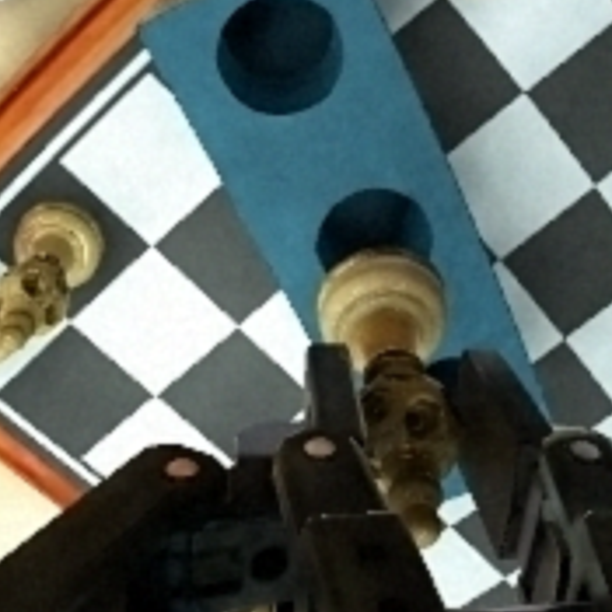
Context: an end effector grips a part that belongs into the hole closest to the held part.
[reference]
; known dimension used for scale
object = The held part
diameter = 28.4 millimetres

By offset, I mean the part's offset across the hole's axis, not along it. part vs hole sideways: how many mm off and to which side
1.8 mm, left
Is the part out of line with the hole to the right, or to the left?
left
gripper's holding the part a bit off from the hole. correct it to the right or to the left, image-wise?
to the right
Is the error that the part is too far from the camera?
No
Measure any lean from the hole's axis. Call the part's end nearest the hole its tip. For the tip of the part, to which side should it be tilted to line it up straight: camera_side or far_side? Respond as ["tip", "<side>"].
["tip", "far_side"]
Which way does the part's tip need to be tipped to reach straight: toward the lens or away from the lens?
Away from the lens, by 6.9°.
